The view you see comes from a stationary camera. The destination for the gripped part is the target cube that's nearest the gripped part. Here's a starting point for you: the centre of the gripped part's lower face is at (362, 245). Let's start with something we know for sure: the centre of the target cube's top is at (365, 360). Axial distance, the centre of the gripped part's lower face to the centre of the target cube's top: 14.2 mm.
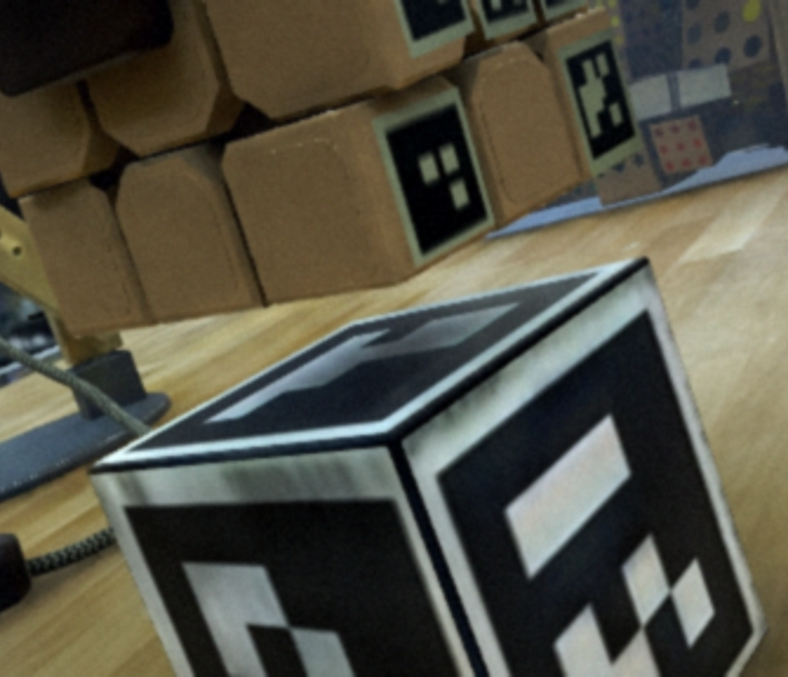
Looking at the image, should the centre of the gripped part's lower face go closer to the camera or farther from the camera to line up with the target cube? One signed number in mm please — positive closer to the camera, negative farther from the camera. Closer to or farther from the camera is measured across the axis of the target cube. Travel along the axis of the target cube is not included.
1
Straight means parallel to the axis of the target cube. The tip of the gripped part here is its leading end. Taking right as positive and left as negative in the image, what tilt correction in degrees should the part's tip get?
3°
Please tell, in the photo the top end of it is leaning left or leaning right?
right
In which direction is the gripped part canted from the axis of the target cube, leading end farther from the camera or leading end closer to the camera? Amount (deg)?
3° farther
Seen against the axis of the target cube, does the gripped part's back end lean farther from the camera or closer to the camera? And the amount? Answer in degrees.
3° closer
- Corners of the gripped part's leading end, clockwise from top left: (66, 343), (341, 219), (651, 150), (399, 293)
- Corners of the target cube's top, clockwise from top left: (80, 469), (352, 319), (651, 252), (390, 436)
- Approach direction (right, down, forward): [0.35, 0.92, 0.16]
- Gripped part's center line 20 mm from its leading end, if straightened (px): (307, 98)
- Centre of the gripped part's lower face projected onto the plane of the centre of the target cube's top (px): (399, 346)
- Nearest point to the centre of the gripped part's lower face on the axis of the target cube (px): (327, 259)
